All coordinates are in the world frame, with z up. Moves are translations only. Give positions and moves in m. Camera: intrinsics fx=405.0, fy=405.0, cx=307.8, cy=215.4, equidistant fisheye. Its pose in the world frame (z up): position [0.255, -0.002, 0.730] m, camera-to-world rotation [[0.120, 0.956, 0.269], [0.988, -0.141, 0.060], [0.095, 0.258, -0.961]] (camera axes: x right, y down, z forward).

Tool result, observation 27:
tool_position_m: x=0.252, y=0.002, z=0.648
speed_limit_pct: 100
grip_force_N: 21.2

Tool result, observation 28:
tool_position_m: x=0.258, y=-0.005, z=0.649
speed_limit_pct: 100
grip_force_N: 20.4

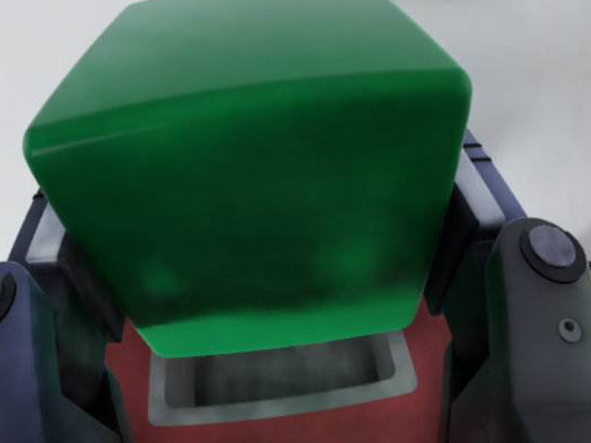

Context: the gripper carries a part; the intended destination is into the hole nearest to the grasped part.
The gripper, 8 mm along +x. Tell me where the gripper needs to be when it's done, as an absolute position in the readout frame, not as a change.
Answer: x=0.266, y=-0.005, z=0.649
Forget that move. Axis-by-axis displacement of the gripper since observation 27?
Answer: x=0.006, y=-0.007, z=0.001
